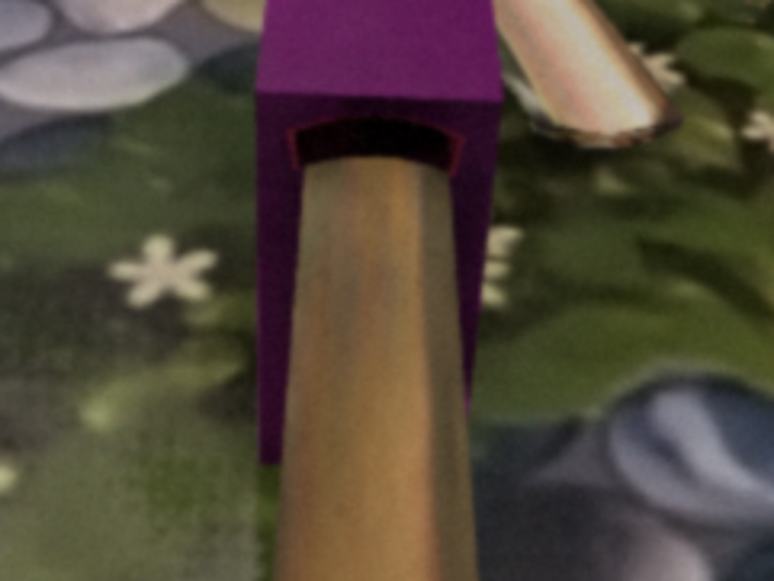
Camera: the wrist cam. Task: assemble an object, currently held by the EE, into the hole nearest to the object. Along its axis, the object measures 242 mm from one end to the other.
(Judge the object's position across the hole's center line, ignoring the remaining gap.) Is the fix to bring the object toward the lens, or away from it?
Toward the lens, 2.8 mm.
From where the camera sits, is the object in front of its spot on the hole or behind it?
behind
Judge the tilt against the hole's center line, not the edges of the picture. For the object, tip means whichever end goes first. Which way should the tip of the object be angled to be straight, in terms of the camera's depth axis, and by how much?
Toward the camera, 5°
